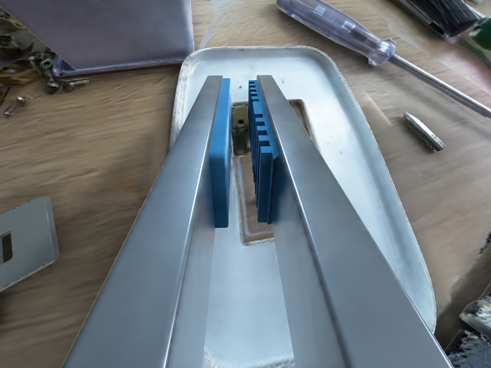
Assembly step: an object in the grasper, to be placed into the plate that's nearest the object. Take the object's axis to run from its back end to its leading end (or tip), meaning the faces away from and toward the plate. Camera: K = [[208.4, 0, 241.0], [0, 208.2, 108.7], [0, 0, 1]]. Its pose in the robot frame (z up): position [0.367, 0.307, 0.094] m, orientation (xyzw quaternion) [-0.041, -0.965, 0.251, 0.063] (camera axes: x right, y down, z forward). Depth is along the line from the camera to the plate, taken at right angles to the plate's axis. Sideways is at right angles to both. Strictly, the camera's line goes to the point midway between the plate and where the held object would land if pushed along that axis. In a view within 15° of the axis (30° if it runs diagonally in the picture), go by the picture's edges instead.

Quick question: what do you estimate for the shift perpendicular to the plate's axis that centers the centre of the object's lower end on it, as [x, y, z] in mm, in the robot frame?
[-17.5, 9.7, 0.0]
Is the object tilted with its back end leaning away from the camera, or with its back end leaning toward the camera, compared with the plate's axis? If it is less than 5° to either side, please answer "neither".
neither
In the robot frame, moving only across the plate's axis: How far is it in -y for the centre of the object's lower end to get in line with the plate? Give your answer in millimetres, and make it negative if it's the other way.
-9.7
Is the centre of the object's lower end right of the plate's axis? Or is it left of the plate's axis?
left
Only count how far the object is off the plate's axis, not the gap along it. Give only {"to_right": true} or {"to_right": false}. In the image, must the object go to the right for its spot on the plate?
{"to_right": true}
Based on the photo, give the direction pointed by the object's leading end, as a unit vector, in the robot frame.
[0.00, -0.04, -1.00]
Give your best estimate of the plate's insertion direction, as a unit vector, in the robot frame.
[0.00, 0.00, -1.00]
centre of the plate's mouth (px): [282, 154]
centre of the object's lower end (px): [239, 134]
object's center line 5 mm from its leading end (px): [240, 130]
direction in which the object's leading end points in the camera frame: [-0.10, 0.45, 0.89]
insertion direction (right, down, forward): [-0.10, 0.49, 0.87]
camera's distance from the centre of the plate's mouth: 9.3 cm
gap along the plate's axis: 2.2 mm
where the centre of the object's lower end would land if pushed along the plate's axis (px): [239, 136]
